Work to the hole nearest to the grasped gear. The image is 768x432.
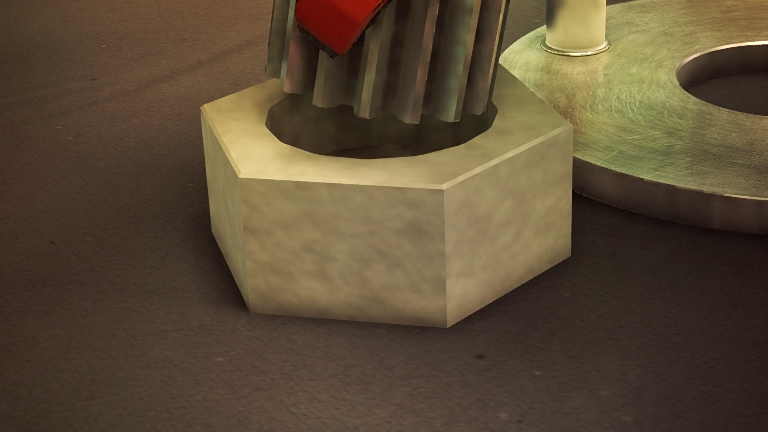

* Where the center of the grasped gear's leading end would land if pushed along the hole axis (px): (379, 113)
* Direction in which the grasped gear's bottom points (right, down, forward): [-0.15, 0.91, 0.38]
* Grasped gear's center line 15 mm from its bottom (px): (390, 6)
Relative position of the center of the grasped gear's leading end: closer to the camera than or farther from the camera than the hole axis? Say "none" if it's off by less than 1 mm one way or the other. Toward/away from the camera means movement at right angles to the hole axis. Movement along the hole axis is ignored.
none
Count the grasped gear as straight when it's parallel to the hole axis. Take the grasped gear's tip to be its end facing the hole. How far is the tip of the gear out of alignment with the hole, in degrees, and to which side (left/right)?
11 degrees, left
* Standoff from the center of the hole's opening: 6 mm
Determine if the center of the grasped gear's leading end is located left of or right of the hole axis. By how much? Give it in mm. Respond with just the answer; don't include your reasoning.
0 mm
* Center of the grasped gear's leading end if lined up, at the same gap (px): (379, 84)
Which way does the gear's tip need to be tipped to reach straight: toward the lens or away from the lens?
Away from the lens, by 3°.
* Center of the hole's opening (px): (381, 113)
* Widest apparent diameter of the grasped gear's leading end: 227 px
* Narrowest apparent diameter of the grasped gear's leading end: 67 px
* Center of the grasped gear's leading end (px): (378, 84)
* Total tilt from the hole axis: 11 degrees
